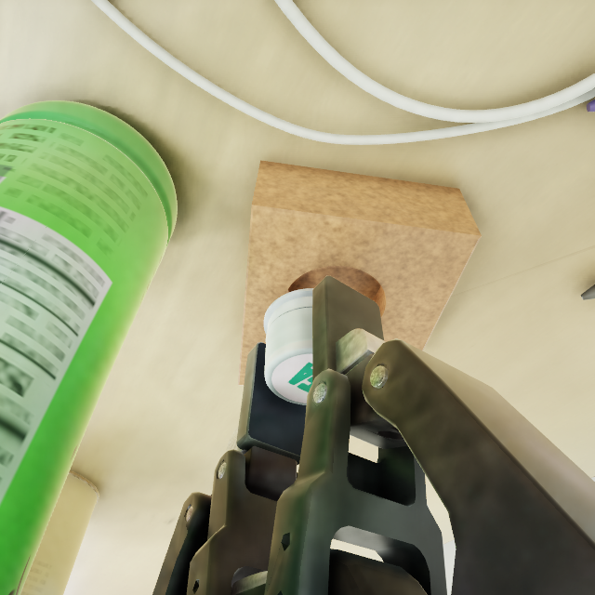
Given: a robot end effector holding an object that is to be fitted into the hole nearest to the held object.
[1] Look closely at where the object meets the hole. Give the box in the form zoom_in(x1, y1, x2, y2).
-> zoom_in(160, 170, 460, 470)
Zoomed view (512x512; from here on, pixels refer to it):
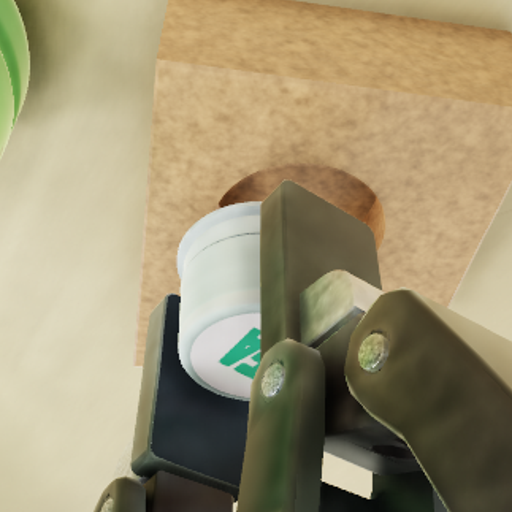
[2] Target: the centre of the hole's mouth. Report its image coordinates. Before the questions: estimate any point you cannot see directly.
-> (298, 230)
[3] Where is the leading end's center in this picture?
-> (259, 261)
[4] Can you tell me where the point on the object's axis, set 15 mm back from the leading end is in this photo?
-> (260, 320)
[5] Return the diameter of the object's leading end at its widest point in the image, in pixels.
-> 164 px
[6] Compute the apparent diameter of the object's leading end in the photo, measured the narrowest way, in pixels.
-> 112 px
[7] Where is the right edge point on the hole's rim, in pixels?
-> (385, 228)
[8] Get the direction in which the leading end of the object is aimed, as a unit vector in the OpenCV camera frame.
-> [0.01, -0.69, 0.73]
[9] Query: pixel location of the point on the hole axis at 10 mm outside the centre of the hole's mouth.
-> (299, 263)
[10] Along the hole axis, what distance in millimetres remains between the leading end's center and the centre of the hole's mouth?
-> 16.0 mm
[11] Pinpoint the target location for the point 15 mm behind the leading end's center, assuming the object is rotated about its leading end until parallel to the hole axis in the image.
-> (258, 319)
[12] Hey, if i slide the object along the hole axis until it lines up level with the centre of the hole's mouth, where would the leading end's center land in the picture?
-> (259, 207)
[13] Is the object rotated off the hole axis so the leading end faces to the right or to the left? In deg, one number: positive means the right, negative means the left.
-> -1
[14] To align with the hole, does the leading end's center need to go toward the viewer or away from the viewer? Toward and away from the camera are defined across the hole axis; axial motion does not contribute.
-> Away
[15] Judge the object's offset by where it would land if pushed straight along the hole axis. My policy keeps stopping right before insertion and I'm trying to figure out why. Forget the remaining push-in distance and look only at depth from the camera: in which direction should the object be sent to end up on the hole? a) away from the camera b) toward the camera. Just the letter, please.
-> a
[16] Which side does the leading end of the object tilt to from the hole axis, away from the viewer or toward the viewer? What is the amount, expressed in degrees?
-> 0°
